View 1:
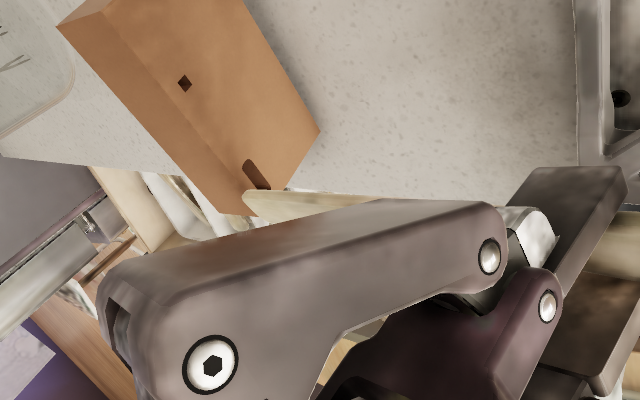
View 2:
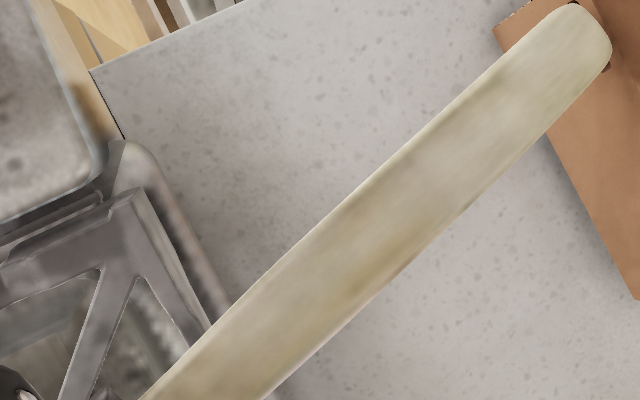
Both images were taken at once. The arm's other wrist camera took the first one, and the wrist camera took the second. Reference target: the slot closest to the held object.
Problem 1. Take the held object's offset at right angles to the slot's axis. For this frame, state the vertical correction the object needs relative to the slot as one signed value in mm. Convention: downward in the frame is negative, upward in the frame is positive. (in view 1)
+14.5 mm

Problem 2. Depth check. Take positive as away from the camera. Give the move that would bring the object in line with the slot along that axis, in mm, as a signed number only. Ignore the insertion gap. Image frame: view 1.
+8.0

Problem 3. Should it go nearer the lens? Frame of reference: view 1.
No

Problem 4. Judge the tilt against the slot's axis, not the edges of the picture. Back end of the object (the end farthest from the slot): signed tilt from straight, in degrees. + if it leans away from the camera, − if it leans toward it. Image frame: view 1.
-16°

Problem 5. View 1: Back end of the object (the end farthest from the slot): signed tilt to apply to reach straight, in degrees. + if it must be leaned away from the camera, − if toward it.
16°
